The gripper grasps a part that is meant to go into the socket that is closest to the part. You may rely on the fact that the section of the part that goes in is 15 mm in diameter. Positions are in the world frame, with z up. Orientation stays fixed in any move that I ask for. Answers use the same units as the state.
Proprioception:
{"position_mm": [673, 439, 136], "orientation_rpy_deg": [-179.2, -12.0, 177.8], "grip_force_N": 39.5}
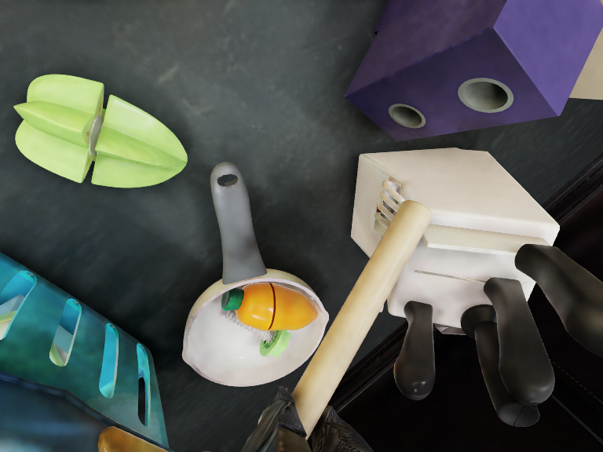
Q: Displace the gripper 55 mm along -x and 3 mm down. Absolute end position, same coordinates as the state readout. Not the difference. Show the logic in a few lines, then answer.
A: Now at [673, 439, 136]
Move by [-55, 0, -3]
x: 673 - 55 = 618
y: 439 + 0 = 439
z: 136 - 3 = 133
Final answer: [618, 439, 133]
